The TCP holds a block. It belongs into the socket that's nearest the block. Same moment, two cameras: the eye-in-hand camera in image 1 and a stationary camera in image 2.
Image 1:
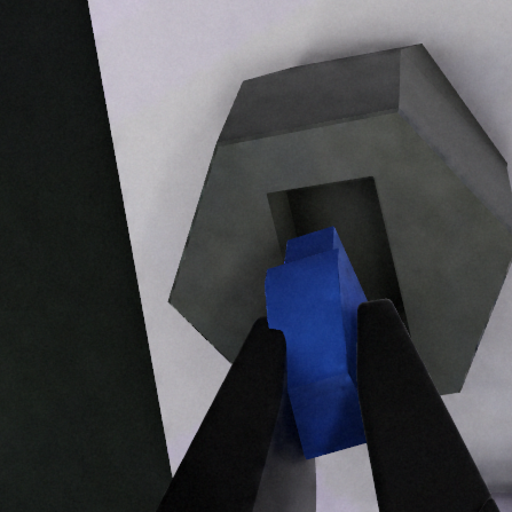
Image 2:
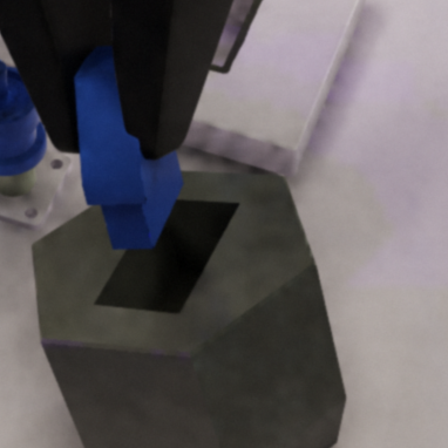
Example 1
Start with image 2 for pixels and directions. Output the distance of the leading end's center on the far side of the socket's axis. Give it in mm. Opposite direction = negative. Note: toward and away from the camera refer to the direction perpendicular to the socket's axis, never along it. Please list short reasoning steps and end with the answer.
Image 2: leading end at [148, 215], socket at [167, 252]
Image 1: leading end at [336, 290], socket at [341, 272]
Let g be the gap along the axis, d the offset away from image 2's camera, and s the offset to the right in image 2
s ≈ -1.0 mm
In image 2 it looks 6.3 mm out along the axis: 0.8 g + 0.6 d = 6.3
In image 1 it looks -0.3 mm across the axis (right is positive): 0.79 d - 0.62 s = -0.3
Solving: g = 8.7 mm, d = -1.2 mm
=> -1.2
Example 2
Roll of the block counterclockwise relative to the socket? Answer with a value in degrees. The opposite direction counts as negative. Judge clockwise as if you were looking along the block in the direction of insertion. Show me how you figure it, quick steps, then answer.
Across its leading end, its midline runs from [128, 216] to [169, 215]
Matched to the socket, that would run from [129, 214] to [168, 216]
So it's rolled about 9° counterclockwise
=> +9
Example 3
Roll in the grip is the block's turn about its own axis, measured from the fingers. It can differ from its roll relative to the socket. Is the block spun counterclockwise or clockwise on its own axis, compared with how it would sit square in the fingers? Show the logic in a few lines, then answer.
Across its leading end, its midline runs from [128, 216] to [169, 215]
Square in the fingers, that would run from [130, 214] to [168, 217]
So it's rolled about 10° counterclockwise
=> counterclockwise
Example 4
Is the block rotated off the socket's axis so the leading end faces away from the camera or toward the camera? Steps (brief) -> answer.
If it were straight, the block would be seen about 55° from end-on
It's seen about 60° from end-on
Its back end leans 60 - 55 = 5° away from the camera, so its leading end points toward the camera
=> toward
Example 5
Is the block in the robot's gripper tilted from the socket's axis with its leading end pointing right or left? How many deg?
left, 3°
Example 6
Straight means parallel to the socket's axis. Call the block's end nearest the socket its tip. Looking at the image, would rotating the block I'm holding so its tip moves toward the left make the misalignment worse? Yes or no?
Yes
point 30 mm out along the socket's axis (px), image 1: [328, 384]
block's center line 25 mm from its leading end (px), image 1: [328, 408]
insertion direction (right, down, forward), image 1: [0.05, -0.30, 0.95]
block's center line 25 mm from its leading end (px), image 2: [113, 69]
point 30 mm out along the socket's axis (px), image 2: [117, 94]
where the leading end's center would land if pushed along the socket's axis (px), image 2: [162, 259]
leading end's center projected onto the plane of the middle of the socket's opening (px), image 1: [340, 262]
